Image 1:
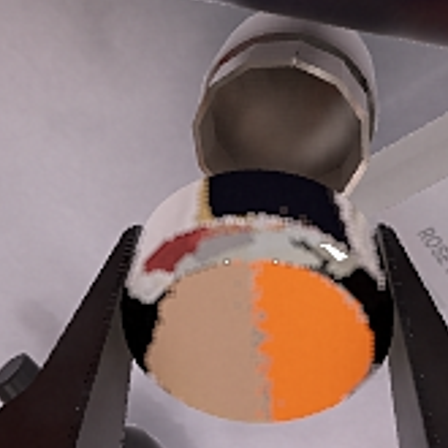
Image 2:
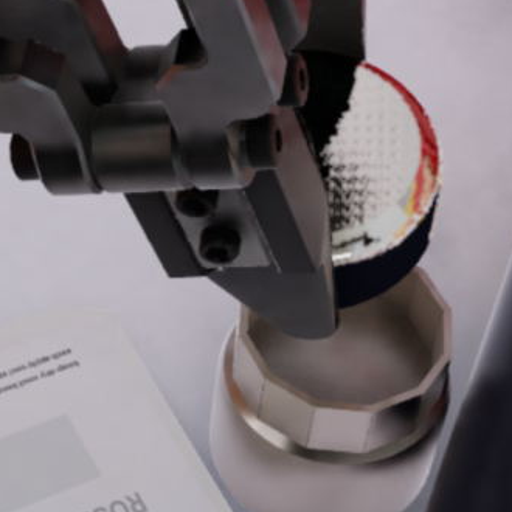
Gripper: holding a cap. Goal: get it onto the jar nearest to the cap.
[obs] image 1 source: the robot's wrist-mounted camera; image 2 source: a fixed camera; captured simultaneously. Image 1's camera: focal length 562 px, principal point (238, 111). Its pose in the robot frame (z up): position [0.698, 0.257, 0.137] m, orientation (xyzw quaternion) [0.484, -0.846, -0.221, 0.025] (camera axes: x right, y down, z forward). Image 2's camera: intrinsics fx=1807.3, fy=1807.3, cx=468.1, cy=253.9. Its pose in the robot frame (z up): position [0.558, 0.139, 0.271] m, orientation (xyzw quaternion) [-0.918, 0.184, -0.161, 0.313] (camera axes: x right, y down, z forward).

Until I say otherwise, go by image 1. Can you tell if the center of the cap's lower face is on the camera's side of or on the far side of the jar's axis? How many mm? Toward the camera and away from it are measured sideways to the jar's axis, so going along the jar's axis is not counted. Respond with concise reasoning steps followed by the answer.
Image 1: leading end at (257, 271), jar at (279, 143)
Image 2: leading end at (306, 200), jar at (347, 322)
Let g be the gap along the axis, d the offset away from image 1's camera, and s the offset to the right in image 1
s ≈ 1.2 mm
In image 1 it looks 21.2 mm out along the axis: 0.46 g + 0.89 d - 0.01 s = 21.2
In image 2 it looks 16.8 mm out along the axis: 0.62 g + 0.12 d - 0.78 s = 16.8
Solving: g = 26.7 mm, d = 10.1 mm
Answer: far side, 10.1 mm

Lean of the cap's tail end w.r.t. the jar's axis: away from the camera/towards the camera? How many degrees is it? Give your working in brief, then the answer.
Leading end at (257, 271)
10 mm back along its center line: (256, 320)
If it were straight, that would be at (248, 316)
The difference has a component of 2.5 px away from the camera
At about 5.12 px/mm, that's 2.5 / 5.12 = 0.5 mm
Its tail end leans asin(0.5 / 10) = 3° that way, so its leading end points towards the camera
Answer: away, 3 degrees
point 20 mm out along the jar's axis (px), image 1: (266, 197)
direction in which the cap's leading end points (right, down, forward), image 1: [0.05, -0.47, 0.88]
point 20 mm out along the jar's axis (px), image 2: (363, 244)
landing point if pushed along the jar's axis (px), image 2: (287, 308)
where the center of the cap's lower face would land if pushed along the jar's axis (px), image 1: (276, 186)

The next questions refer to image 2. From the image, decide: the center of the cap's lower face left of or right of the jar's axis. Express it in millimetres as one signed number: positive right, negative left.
-9.9

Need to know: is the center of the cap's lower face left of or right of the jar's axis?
left

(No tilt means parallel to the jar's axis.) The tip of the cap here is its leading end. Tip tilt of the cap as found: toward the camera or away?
As found, the tip is tilted 7° away from the camera.

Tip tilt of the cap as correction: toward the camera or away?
As correction, the tip should be tilted 7° toward the camera.
